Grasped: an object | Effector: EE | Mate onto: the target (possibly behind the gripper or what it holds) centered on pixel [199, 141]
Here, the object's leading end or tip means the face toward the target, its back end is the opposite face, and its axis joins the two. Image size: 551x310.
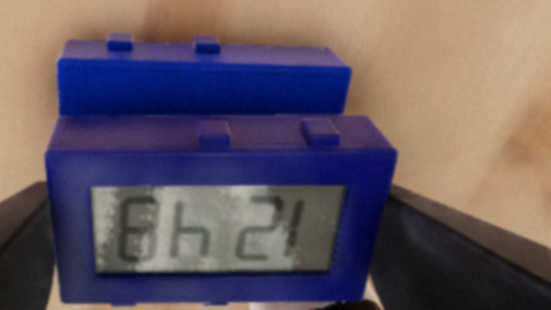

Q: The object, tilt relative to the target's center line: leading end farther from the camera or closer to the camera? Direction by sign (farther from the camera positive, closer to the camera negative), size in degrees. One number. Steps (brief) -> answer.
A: If it were straight, the object would be seen about 32° from end-on
It's seen about 33° from end-on
Its back end leans 33 - 32 = 1° farther from the camera, so its leading end points closer to the camera
So: -1
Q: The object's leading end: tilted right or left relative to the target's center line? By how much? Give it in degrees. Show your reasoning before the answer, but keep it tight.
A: Leading end at [208, 189]
10 mm back along its center line: [213, 218]
If it were straight, that would be at [213, 218]
The difference has a component of 0.4 px left
At about 5.44 px/mm, that's 0.4 / 5.44 = 0.1 mm
Its back end leans asin(0.1 / 10) = 1° that way, so its leading end points right
So: right, 1°
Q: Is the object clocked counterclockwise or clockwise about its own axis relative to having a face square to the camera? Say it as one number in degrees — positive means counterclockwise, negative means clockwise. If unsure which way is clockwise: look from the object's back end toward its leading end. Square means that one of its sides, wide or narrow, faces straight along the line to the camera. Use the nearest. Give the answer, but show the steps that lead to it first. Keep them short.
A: Across its leading end, its midline runs from [62, 190] to [353, 188]
Square to the camera, that would run from [67, 215] to [355, 162]
So it's rolled about 12° clockwise
So: -12
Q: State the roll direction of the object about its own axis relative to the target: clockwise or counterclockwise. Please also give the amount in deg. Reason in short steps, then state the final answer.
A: Across its leading end, its midline runs from [62, 190] to [353, 188]
Matched to the target, that would run from [62, 185] to [352, 193]
So it's rolled about 2° counterclockwise
So: counterclockwise, 2°
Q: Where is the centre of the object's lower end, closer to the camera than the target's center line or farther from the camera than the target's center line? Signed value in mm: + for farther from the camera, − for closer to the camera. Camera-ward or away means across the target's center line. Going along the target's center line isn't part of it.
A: 6.7
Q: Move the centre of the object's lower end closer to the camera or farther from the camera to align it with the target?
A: closer
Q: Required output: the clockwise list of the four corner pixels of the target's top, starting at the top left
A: [53, 58], [356, 67], [324, 212], [61, 206]
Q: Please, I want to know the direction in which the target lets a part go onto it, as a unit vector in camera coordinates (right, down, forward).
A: [-0.01, -0.47, 0.88]
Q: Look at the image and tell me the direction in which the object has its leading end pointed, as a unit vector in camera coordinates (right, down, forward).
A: [-0.01, -0.48, 0.88]
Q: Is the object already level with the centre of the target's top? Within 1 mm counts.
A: no
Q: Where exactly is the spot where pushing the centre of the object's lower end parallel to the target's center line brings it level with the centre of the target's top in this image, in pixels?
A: [203, 168]
